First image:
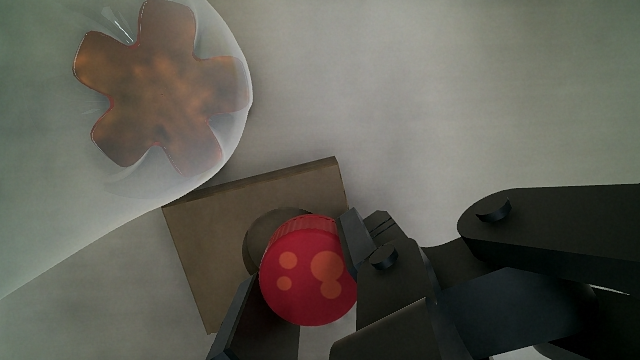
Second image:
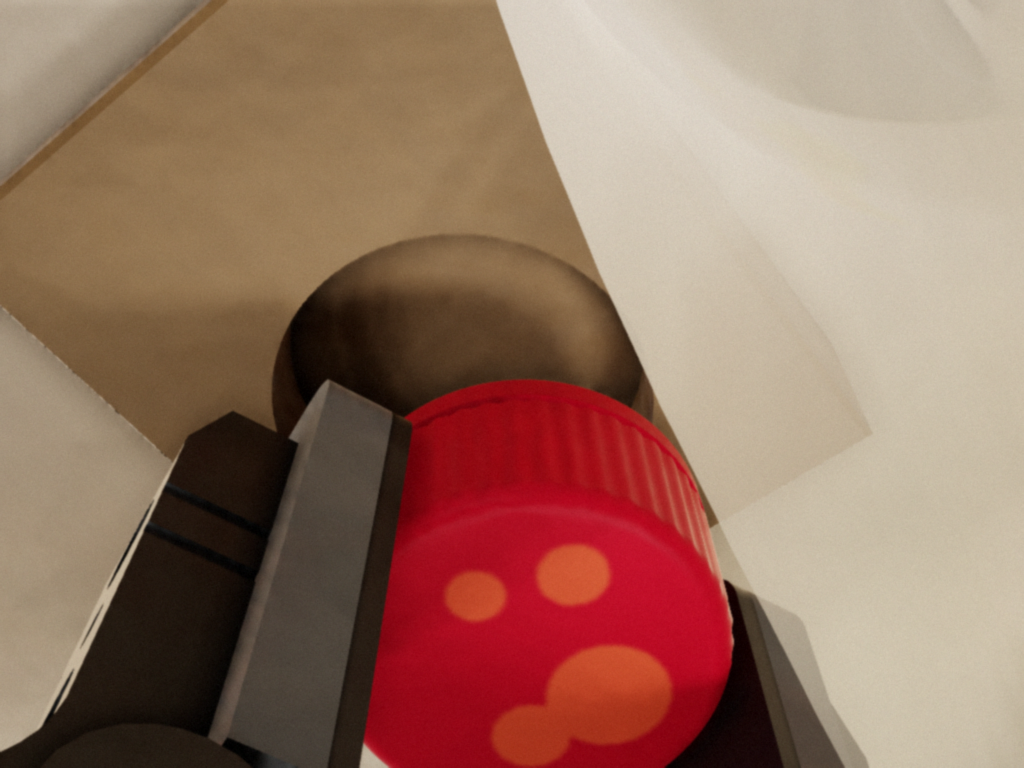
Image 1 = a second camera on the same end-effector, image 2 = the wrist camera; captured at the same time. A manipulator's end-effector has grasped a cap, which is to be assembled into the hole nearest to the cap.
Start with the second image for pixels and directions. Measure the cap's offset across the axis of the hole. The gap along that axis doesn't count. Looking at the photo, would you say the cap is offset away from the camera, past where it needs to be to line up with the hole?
Yes
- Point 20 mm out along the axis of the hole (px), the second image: (450, 557)
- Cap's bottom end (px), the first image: (312, 258)
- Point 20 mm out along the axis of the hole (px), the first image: (284, 281)
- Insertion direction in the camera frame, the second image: [0.01, -0.50, 0.86]

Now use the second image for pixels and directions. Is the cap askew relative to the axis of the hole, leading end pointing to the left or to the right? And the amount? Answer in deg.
Left, 1 degree

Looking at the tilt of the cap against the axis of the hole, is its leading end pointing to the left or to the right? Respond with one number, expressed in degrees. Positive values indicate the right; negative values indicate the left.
-1
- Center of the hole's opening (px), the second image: (462, 410)
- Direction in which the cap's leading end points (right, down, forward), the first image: [0.03, -0.16, 0.99]
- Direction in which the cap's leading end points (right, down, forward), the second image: [-0.02, -0.44, 0.90]
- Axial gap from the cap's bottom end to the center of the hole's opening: 9.6 mm
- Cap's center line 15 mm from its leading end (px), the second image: (527, 660)

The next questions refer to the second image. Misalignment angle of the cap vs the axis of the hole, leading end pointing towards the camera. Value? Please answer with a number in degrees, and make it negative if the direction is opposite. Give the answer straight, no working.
-4

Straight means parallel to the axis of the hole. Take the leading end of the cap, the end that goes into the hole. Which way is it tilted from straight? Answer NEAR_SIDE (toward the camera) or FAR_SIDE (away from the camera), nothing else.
FAR_SIDE
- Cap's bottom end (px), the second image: (522, 540)
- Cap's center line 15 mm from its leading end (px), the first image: (309, 279)
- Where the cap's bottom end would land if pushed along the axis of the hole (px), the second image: (522, 473)
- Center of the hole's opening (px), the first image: (289, 252)
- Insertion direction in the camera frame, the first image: [-0.03, -0.21, 0.98]
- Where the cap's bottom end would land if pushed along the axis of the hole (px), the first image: (312, 246)

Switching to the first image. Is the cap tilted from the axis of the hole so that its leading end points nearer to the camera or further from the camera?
Further
